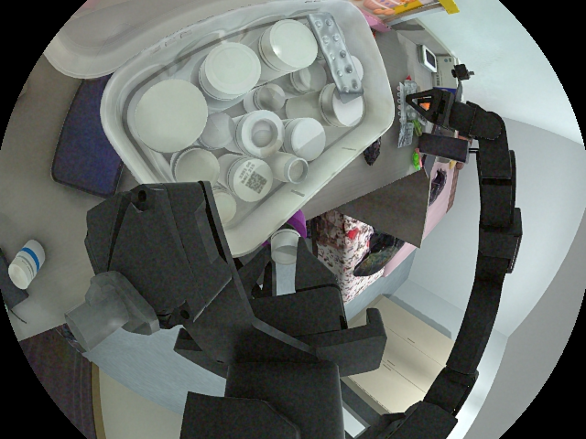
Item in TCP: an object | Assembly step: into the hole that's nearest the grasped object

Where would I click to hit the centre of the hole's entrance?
(281, 235)

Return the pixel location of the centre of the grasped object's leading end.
(286, 240)

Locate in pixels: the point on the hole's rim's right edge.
(296, 235)

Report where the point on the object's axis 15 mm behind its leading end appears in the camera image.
(286, 253)

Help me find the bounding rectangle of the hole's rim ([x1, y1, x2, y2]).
[265, 222, 296, 246]

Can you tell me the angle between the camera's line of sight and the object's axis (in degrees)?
46 degrees

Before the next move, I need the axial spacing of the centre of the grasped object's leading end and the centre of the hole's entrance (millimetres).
6.5 mm

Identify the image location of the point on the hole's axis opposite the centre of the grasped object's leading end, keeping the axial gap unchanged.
(280, 239)

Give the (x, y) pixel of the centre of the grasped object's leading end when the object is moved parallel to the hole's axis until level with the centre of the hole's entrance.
(286, 235)
